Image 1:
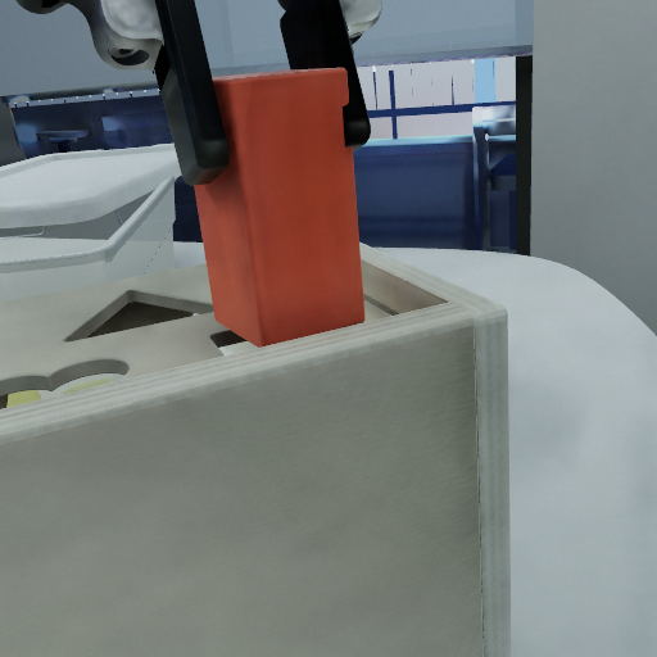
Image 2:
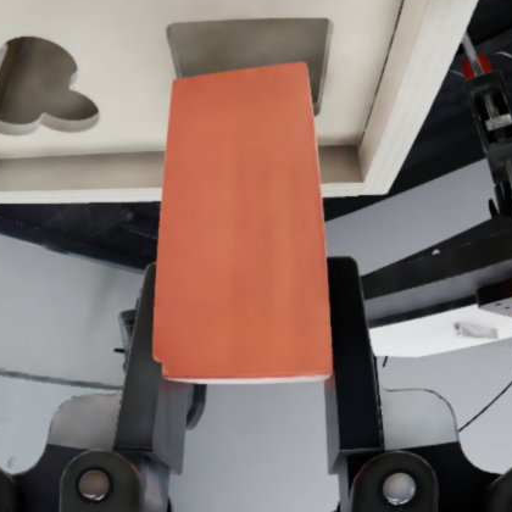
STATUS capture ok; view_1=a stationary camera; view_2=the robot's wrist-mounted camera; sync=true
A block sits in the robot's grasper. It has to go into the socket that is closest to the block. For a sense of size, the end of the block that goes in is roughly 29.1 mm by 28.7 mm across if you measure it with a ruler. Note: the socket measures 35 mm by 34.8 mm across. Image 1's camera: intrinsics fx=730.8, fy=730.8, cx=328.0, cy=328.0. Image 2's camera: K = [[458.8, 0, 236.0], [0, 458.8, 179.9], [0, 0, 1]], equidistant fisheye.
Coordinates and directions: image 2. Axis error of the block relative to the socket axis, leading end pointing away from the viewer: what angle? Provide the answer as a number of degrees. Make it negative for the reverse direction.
-0.6

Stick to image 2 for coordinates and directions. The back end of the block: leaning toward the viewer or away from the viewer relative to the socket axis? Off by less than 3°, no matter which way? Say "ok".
ok

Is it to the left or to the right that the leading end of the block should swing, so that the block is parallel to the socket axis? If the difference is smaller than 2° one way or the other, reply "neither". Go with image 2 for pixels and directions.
neither

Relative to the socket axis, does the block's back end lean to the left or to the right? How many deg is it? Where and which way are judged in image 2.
right, 0.5°

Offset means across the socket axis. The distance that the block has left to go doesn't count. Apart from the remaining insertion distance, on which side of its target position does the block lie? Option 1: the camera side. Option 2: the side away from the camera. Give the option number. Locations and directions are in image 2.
2

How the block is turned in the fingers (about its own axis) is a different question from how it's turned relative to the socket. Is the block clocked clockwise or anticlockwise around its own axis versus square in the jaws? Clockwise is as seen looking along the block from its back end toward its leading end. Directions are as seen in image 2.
anticlockwise

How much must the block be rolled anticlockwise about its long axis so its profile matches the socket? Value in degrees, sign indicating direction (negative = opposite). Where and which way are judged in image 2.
-9.1
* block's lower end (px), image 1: [288, 322]
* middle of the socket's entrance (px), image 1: [288, 340]
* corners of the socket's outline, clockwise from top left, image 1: [207, 335], [323, 308], [376, 345], [243, 379]
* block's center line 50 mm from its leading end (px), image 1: [266, 120]
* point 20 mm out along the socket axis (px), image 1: [279, 267]
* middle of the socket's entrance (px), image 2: [251, 74]
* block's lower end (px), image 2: [250, 107]
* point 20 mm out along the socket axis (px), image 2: [253, 147]
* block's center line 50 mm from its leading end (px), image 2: [255, 328]
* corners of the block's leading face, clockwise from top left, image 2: [171, 77], [306, 58], [315, 133], [207, 146]
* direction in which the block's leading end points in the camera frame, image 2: [-0.01, -0.89, 0.45]
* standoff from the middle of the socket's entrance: 6.5 mm
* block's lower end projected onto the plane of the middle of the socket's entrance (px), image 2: [249, 86]
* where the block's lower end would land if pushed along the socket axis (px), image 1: [291, 345]
